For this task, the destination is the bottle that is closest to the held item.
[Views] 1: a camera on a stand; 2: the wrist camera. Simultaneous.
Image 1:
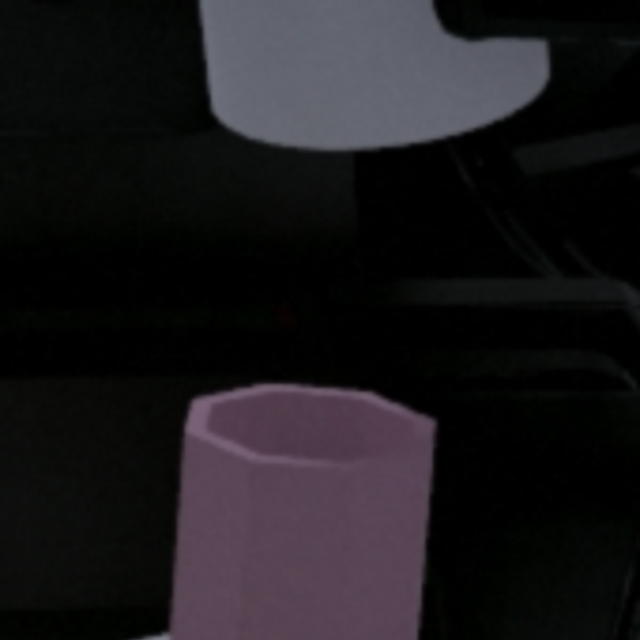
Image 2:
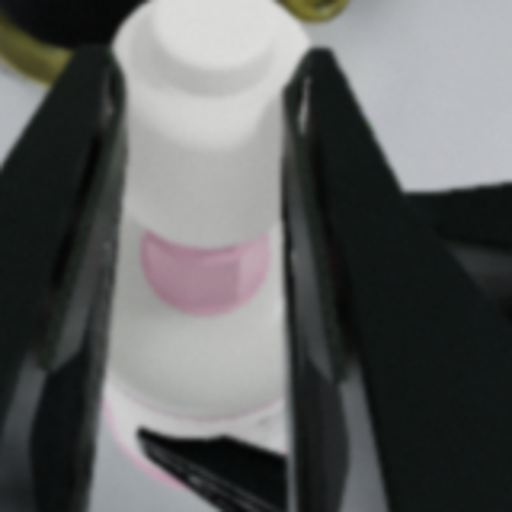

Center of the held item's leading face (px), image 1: [380, 86]
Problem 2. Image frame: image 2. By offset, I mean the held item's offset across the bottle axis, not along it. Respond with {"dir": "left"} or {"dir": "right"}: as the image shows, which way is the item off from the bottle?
{"dir": "right"}
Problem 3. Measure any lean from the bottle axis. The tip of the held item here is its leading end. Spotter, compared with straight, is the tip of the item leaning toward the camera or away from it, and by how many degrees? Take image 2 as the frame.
Toward the camera, 11°
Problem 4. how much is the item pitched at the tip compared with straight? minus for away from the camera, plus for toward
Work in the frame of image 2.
+11°
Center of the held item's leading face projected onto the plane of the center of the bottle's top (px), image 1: [352, 416]
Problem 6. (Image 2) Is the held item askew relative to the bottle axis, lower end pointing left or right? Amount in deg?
Left, 2 deg
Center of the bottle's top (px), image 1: [312, 425]
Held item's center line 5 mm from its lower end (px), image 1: [373, 18]
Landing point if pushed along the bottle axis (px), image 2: [209, 232]
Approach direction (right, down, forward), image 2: [0.02, 0.49, 0.87]
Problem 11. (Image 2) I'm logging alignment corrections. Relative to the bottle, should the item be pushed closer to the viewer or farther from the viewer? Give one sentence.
It should be pushed farther from the viewer.
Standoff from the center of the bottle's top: 24.3 mm
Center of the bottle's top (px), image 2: [203, 206]
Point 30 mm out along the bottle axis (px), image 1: [346, 14]
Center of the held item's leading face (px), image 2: [207, 165]
